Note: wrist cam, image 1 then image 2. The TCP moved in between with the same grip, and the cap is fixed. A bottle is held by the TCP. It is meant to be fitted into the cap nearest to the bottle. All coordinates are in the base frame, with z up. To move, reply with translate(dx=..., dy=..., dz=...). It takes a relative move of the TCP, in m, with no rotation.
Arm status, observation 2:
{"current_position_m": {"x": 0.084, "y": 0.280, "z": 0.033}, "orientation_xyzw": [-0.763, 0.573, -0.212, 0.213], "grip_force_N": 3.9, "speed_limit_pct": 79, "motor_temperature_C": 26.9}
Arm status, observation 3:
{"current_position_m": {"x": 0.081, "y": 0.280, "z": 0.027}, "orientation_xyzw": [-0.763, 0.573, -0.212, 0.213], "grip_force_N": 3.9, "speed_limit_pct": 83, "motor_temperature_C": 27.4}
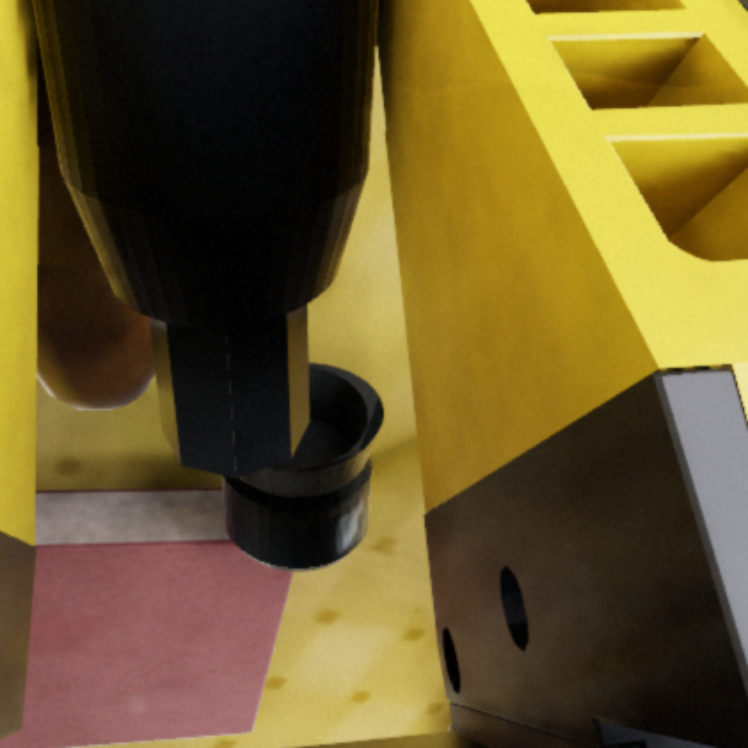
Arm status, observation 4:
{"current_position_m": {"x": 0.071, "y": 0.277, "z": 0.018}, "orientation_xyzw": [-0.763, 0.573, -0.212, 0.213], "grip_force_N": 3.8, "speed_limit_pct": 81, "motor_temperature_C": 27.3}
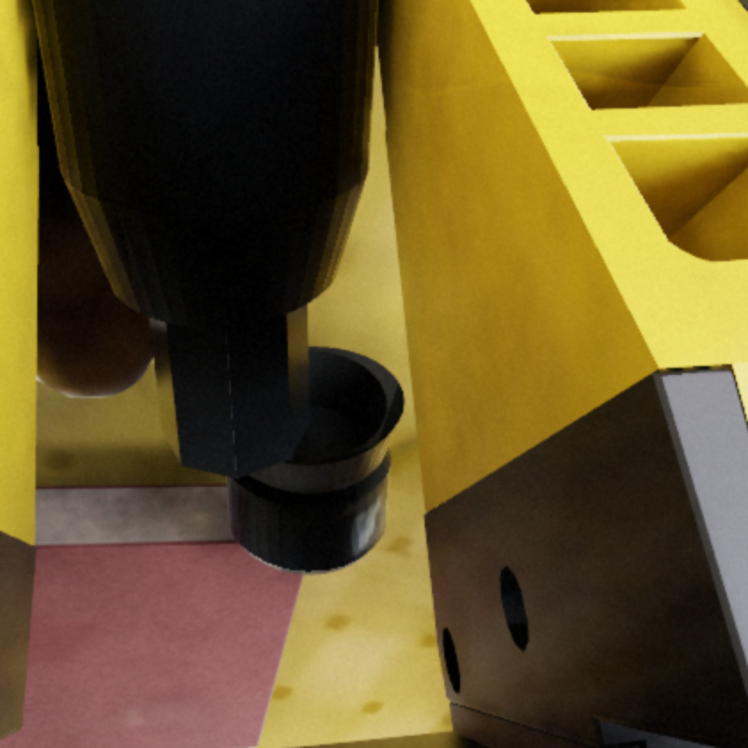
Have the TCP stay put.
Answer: translate(dx=0.000, dy=0.000, dz=0.000)

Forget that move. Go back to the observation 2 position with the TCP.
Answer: translate(dx=0.013, dy=0.003, dz=0.015)
